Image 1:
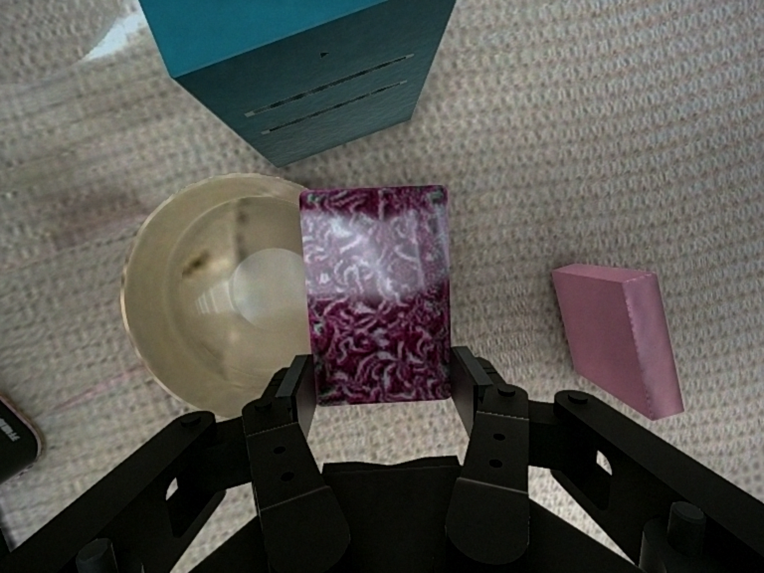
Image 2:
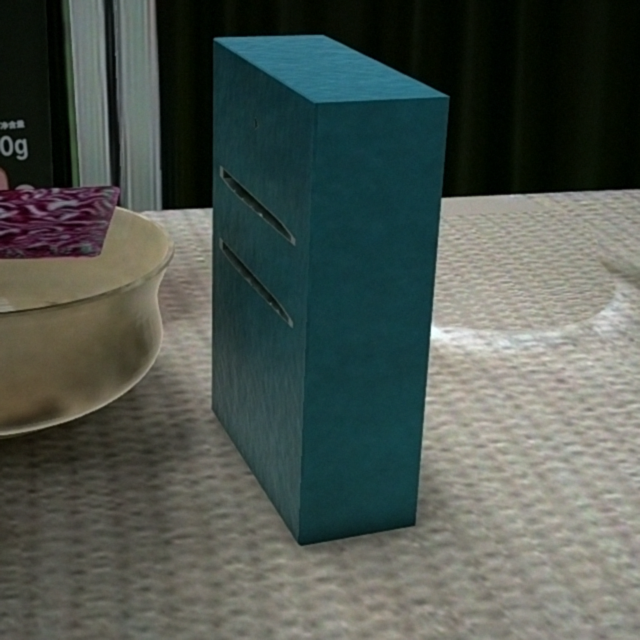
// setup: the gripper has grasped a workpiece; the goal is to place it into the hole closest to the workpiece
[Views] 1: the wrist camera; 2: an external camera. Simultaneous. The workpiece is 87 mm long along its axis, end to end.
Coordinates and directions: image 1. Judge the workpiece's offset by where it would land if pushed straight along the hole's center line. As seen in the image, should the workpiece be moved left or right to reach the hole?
Left

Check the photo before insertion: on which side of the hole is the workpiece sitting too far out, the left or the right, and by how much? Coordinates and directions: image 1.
The right, 2 mm

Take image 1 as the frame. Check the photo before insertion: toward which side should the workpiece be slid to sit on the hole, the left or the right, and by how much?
The left, 2 mm

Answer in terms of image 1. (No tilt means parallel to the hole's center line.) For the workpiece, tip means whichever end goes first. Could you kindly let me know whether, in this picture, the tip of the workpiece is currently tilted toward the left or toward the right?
The tip is tilted toward the right.

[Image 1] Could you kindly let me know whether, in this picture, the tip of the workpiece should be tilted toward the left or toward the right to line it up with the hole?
The tip should be tilted toward the left.

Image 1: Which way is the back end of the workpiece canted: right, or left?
It's canted left.
